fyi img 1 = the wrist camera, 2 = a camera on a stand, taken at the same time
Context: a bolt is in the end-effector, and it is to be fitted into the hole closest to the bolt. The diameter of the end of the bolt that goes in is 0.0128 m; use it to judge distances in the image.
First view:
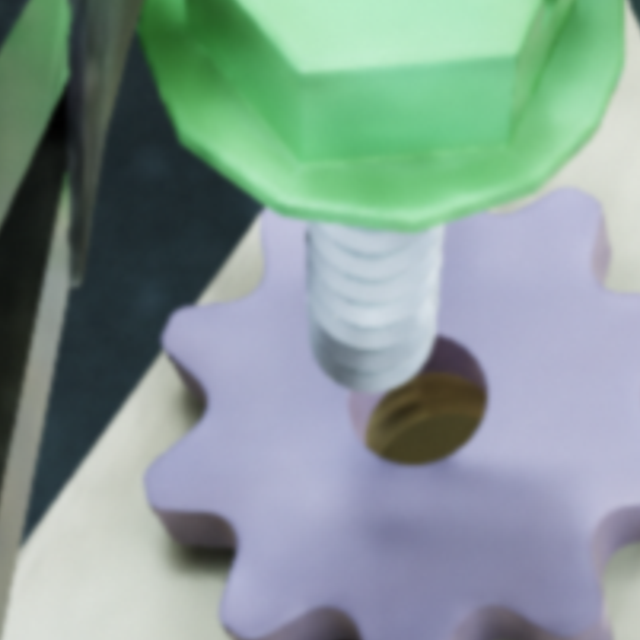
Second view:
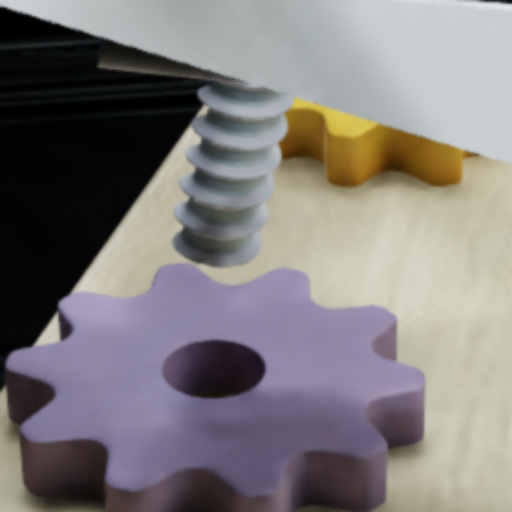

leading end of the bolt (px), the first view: (371, 337)
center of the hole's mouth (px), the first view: (417, 397)
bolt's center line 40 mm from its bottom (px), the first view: (380, 83)
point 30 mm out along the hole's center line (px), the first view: (353, 238)
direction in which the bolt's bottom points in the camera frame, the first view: [0.01, 0.64, 0.77]
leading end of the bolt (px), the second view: (214, 250)
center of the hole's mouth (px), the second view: (213, 367)
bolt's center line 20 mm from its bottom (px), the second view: (246, 105)
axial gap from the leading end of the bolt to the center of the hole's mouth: 20 mm
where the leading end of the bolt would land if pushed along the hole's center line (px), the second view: (218, 385)
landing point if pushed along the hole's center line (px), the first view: (412, 437)

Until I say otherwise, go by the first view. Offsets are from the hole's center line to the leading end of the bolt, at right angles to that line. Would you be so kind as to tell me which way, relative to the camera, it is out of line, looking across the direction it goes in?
Toward the camera

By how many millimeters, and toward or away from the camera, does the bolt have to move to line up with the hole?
4 mm away from the camera.

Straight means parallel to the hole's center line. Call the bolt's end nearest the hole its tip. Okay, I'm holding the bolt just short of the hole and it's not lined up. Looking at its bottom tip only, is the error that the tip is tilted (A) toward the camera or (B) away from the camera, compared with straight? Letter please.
B

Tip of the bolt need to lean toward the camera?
Yes

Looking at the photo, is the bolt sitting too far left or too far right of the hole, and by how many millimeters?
Too far left, 2 mm

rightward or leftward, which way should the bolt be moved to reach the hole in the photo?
rightward
